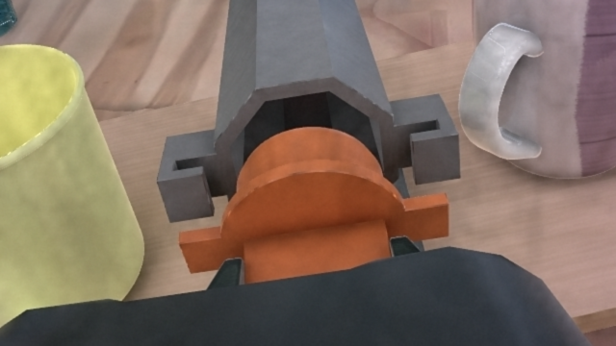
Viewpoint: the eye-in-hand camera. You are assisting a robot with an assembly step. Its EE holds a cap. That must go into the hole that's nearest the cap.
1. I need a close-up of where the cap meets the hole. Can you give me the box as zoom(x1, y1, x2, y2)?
zoom(80, 0, 420, 340)
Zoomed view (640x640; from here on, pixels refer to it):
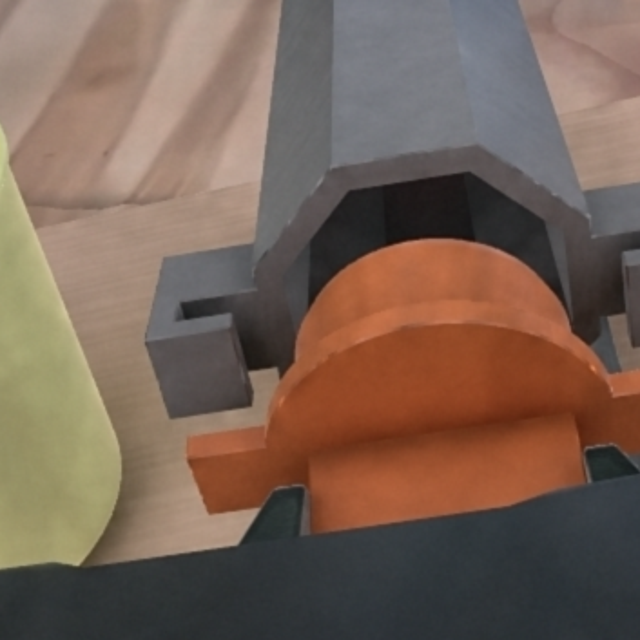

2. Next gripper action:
Tilt the cap's tail end 10° closer to the camera, pivoting on its leading end. Shift the cap 2 mm closer to the camera. Then guide it straight in.
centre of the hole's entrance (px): (430, 304)
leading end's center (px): (431, 335)
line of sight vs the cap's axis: 44°
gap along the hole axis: 5 mm
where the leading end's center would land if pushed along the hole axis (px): (429, 315)
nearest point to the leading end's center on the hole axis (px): (433, 323)
